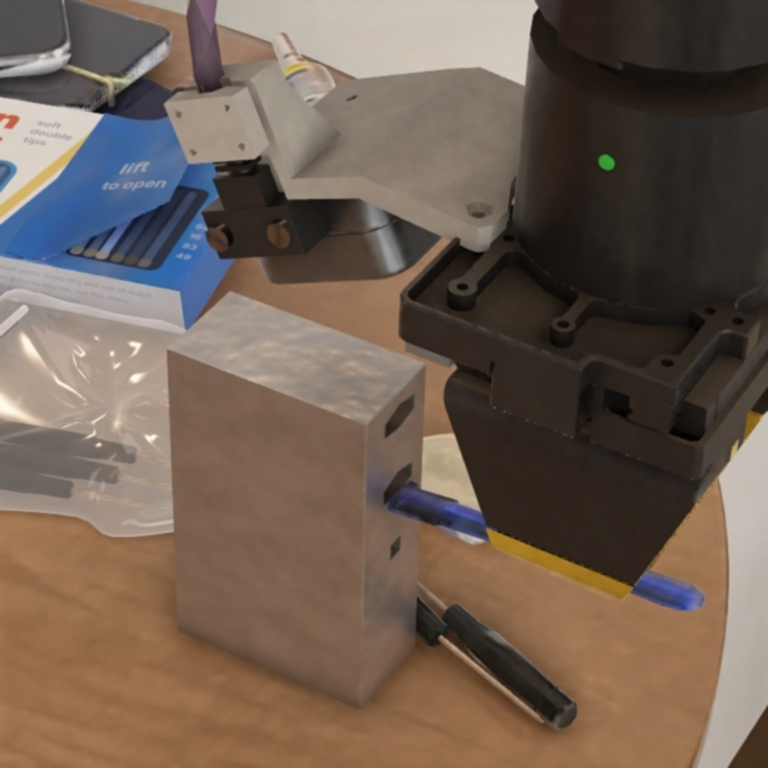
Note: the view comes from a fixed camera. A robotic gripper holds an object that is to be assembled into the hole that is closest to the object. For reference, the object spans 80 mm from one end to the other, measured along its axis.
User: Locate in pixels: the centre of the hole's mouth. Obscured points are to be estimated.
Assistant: [397, 483]
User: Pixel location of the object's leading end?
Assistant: [398, 495]
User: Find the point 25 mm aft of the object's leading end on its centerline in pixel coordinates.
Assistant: [490, 526]
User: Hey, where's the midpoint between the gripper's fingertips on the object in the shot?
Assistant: [602, 573]
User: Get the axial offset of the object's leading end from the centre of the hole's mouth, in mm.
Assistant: 0.8
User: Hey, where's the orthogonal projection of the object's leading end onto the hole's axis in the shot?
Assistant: [400, 484]
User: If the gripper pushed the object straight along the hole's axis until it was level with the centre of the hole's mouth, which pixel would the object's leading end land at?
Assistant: [395, 494]
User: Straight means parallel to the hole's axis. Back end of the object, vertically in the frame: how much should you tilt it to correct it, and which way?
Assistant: 2°, down
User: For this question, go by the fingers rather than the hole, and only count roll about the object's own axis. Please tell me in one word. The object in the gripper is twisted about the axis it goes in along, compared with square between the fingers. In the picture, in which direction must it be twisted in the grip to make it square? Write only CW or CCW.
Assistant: CCW
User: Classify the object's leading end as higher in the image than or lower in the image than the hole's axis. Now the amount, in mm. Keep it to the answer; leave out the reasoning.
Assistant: 2.7 mm lower
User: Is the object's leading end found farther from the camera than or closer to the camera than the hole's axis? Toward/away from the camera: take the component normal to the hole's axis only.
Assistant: farther
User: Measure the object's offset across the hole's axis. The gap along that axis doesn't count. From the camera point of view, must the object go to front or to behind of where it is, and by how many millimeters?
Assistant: To front, 1.5 mm
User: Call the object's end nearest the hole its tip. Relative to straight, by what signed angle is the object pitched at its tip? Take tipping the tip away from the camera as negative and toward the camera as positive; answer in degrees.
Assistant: -2°
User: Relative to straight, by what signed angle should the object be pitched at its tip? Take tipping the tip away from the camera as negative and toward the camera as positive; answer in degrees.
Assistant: +2°
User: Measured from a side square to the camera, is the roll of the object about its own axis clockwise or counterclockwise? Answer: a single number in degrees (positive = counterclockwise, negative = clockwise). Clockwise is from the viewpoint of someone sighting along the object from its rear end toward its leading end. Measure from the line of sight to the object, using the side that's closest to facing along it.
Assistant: 36
